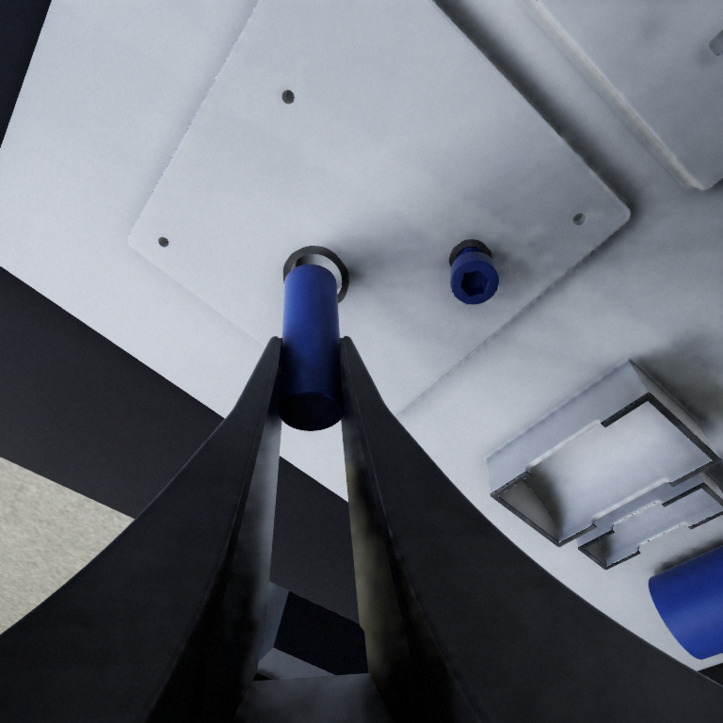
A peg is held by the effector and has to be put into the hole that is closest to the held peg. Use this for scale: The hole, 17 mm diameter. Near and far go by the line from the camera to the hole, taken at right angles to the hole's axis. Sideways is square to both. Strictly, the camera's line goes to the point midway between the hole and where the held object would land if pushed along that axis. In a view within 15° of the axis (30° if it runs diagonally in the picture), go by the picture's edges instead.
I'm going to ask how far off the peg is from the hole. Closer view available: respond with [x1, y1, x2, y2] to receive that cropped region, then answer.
[120, 200, 380, 460]
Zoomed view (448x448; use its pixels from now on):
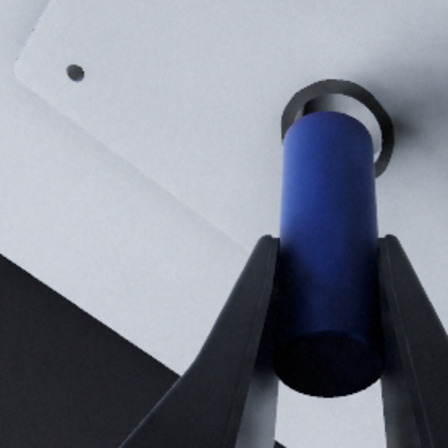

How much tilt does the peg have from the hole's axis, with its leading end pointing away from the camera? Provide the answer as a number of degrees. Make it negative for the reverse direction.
-9

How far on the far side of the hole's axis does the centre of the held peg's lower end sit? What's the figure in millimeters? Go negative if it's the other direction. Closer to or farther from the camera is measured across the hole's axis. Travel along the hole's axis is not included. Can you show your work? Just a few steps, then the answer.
Leading end at (328, 145), hole at (337, 137)
Gap along the axis ≈ 7.6 mm
Pushed straight in, it lands at (337, 129)
Its miss has a component of 6.9 px closer to the camera
Scale that way ≈ 4.83 px/mm
Offset = 6.9 / 4.83 = 1.4 mm
=> -1.4

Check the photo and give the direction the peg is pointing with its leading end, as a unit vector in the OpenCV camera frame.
[-0.07, -0.75, 0.66]

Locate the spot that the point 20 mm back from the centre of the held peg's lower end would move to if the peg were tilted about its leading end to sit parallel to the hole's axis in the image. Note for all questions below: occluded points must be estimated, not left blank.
(301, 193)
